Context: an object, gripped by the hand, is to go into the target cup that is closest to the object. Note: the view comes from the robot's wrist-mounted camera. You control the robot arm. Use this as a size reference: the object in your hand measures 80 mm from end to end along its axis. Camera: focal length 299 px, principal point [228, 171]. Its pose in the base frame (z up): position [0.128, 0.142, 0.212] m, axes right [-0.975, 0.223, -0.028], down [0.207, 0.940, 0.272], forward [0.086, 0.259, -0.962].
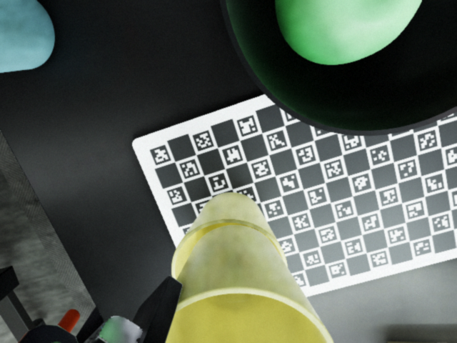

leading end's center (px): [234, 265]
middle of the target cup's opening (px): [229, 272]
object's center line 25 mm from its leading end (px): [235, 289]
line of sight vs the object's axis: 31 degrees
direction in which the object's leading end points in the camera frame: [0.00, -0.23, 0.97]
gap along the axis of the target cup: 4.8 mm
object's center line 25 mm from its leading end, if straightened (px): [233, 291]
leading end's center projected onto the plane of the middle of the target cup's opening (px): [234, 261]
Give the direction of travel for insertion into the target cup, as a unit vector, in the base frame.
[0.00, 0.00, -1.00]
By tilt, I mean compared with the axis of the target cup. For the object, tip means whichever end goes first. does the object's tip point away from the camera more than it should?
yes
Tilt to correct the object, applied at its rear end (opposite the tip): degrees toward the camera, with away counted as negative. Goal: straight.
-3°
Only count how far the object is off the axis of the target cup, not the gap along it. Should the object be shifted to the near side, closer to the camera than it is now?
No
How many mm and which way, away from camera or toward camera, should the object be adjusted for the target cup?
8.7 mm away from the camera.
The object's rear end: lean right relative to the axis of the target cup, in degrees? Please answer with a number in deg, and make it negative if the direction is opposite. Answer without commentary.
1
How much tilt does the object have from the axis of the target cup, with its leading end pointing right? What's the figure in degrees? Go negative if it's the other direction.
-1
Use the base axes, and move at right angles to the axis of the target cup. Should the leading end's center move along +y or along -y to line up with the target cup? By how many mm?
7.7 mm +y
